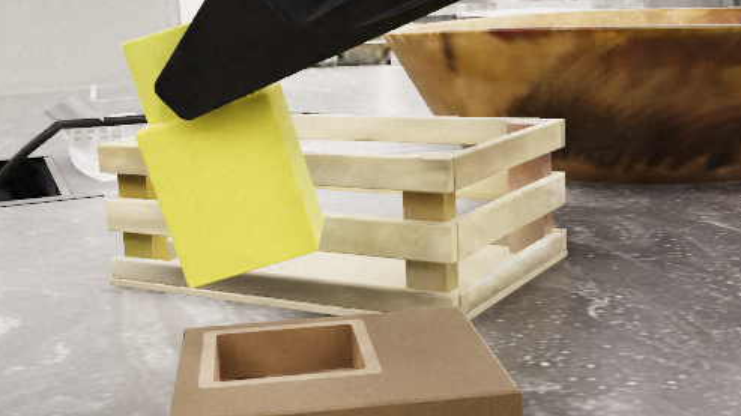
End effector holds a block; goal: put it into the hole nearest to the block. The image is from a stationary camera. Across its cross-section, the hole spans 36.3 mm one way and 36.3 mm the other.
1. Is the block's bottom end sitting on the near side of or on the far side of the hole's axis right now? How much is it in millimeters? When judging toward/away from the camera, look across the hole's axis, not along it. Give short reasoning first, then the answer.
Leading end at (260, 252), hole at (287, 350)
Gap along the axis ≈ 26.4 mm
Pushed straight in, it lands at (267, 354)
Its miss has a component of 2.4 px to the near side
Scale that way ≈ 1.3 px/mm
Offset = 2.4 / 1.3 = 1.8 mm
So: 1.8 mm to the near side
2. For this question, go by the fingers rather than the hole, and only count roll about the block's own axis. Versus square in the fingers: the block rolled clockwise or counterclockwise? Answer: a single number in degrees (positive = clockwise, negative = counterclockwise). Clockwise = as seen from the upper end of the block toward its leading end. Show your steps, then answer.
Across its leading end, its midline runs from (199, 270) to (321, 234)
Square in the fingers, that would run from (198, 271) to (321, 234)
So it's rolled about 1° clockwise
So: 1
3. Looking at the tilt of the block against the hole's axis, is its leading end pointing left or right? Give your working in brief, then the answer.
Leading end at (260, 252)
50 mm back along its center line: (193, 56)
If it were straight, that would be at (246, 47)
The difference has a component of 53.4 px left
At about 4.28 px/mm, that's 53.4 / 4.28 = 12.5 mm
Its upper end leans asin(12.5 / 50) = 14° that way, so its leading end points right
So: right
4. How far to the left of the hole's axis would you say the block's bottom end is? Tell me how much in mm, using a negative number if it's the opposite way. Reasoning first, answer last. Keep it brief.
Leading end at (260, 252), hole at (287, 350)
Gap along the axis ≈ 26.4 mm
Pushed straight in, it lands at (267, 354)
Its miss has a component of 20.5 px left
Scale that way ≈ 4.0 px/mm
Offset = 20.5 / 4.0 = 5.1 mm
So: 5.1
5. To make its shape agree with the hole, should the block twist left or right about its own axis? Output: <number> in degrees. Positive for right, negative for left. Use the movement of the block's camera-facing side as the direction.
7
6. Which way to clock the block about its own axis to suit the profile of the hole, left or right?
right
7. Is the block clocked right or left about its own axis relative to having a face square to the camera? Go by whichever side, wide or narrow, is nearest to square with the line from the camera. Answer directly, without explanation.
left
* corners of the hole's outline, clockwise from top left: (216, 334), (351, 323), (367, 369), (213, 382)
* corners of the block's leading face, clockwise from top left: (208, 254), (324, 219), (318, 251), (187, 289)
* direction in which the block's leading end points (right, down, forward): [0.29, 0.93, 0.21]
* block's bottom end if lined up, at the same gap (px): (280, 249)
